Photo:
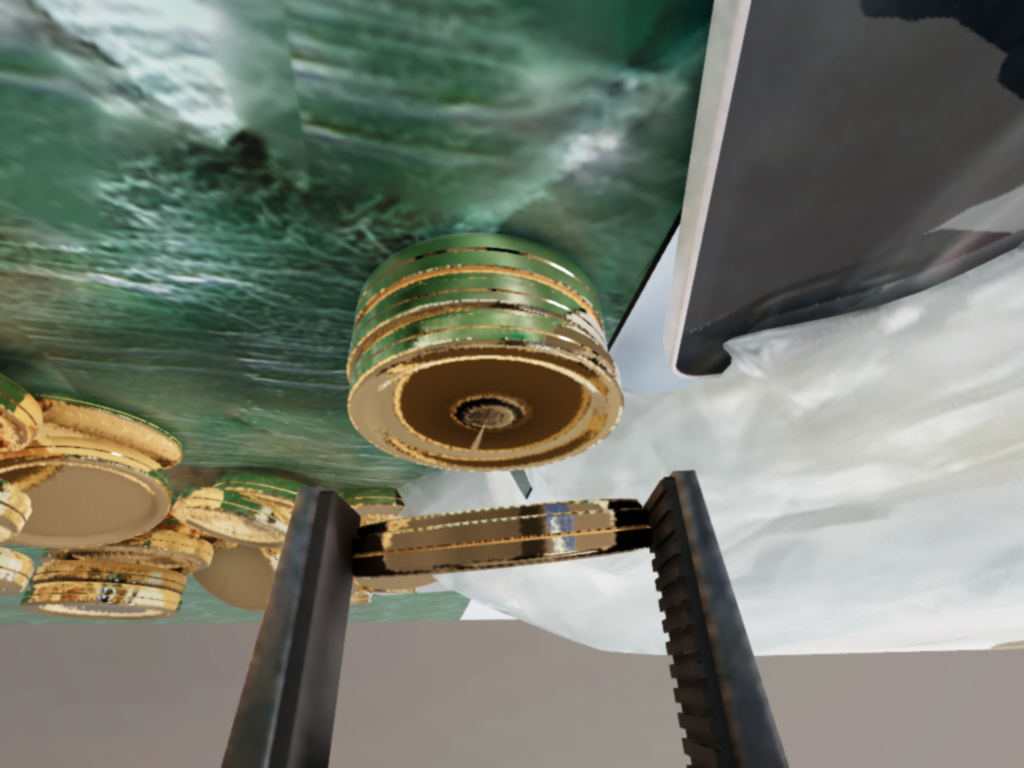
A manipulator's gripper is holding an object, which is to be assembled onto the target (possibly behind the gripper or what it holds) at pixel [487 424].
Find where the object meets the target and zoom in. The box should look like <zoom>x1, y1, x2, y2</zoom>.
<zoom>180, 210, 730, 760</zoom>
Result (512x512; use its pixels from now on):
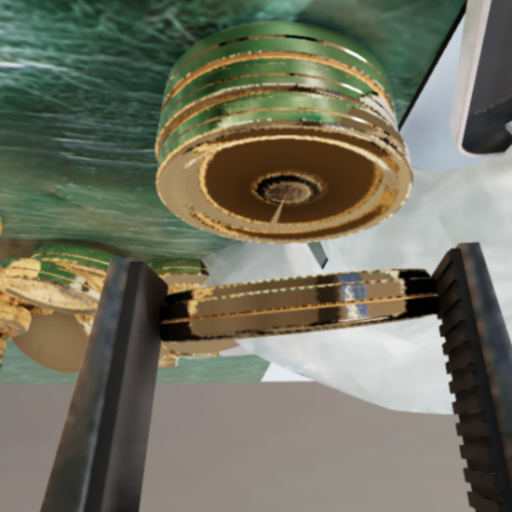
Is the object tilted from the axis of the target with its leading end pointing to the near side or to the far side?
Near side
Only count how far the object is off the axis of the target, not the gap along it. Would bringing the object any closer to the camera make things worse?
No
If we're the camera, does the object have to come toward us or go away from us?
toward us
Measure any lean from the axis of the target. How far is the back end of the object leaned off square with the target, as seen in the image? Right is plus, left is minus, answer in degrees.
4°
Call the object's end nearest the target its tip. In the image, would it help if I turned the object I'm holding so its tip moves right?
Yes
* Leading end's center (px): (298, 284)
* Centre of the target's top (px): (286, 199)
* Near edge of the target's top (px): (284, 125)
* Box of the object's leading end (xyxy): [164, 268, 428, 298]
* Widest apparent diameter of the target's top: 257 px
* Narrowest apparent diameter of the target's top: 119 px
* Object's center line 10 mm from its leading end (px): (302, 322)
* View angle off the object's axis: 87°
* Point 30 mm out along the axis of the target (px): (287, 303)
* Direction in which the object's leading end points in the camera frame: [-0.10, -0.95, 0.31]
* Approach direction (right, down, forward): [-0.03, -0.85, 0.52]
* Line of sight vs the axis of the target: 63°
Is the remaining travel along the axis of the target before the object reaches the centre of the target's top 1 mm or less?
No
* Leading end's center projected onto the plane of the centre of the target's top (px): (297, 209)
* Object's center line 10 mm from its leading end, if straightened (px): (299, 322)
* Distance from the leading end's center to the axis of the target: 7.3 mm
